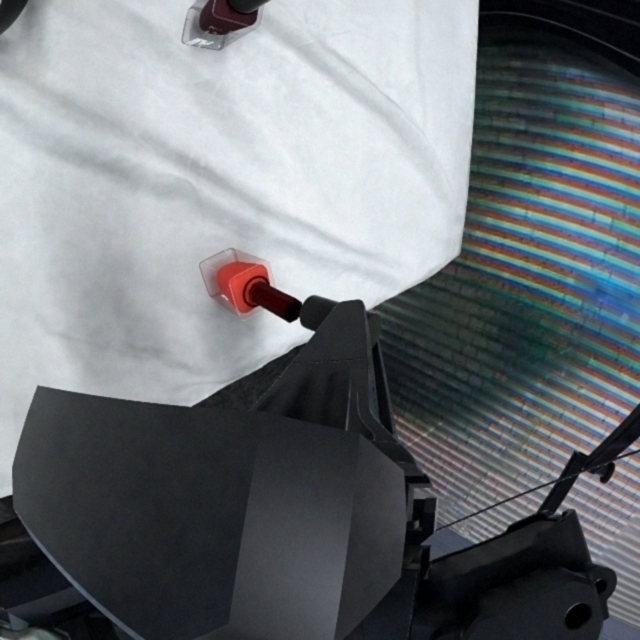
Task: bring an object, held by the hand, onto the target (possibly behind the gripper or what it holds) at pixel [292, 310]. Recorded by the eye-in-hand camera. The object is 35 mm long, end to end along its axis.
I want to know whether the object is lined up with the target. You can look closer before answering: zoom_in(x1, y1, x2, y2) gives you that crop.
zoom_in(250, 250, 380, 380)
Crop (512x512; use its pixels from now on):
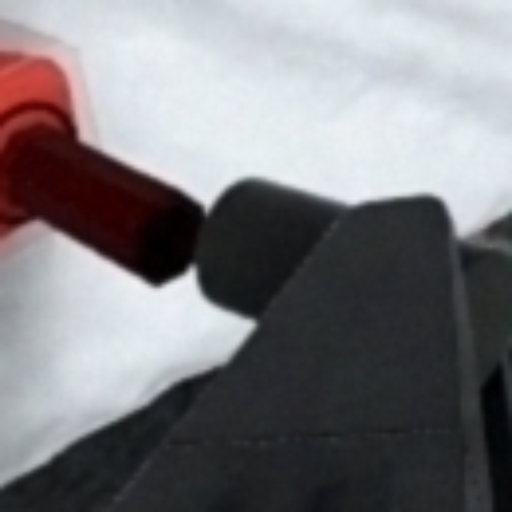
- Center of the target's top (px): (168, 239)
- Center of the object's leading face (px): (240, 242)
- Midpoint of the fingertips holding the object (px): (414, 252)
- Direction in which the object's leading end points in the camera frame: [-0.76, -0.27, 0.59]
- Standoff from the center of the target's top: 6.3 mm
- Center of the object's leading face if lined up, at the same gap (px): (201, 257)
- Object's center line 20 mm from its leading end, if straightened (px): (359, 303)
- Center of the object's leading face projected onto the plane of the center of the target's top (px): (207, 226)
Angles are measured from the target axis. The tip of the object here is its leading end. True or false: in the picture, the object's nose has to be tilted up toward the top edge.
True
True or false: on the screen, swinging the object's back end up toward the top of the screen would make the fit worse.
True
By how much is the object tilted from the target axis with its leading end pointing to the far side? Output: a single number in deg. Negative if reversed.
-3
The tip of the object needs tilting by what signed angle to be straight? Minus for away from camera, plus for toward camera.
-3°
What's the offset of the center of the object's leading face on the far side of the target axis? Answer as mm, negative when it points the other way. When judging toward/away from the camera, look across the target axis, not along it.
5.0
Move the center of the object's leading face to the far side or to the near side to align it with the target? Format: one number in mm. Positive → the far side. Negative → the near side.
-5.0
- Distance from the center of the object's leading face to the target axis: 6.2 mm
